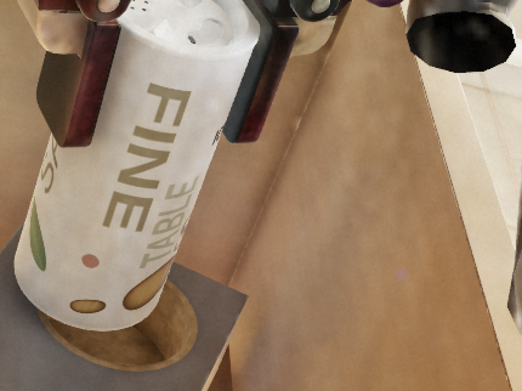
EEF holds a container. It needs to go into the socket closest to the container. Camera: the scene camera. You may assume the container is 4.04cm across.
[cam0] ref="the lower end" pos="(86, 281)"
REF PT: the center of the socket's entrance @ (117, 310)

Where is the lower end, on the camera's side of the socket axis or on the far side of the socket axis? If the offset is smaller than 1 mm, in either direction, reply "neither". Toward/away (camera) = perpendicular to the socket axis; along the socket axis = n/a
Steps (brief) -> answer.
Lower end at (86, 281), socket at (117, 310)
Gap along the axis ≈ 2.3 mm
Pushed straight in, it lands at (84, 287)
Its miss has a component of 11.7 px away from the camera
Scale that way ≈ 2.38 px/mm
Offset = 11.7 / 2.38 = 4.9 mm
Answer: far side

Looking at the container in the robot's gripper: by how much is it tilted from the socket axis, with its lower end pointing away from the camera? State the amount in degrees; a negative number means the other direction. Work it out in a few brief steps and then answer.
If it were straight, the container would be seen about 50° from end-on
It's seen about 49° from end-on
Its top leans 50 - 49 = 1° towards the camera, so its lower end points away from the camera
Answer: 1
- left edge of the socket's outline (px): (45, 286)
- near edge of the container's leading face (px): (68, 328)
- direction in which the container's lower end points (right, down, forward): [-0.33, 0.73, 0.59]
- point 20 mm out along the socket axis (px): (137, 256)
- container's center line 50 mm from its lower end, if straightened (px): (134, 136)
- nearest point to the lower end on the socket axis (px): (119, 304)
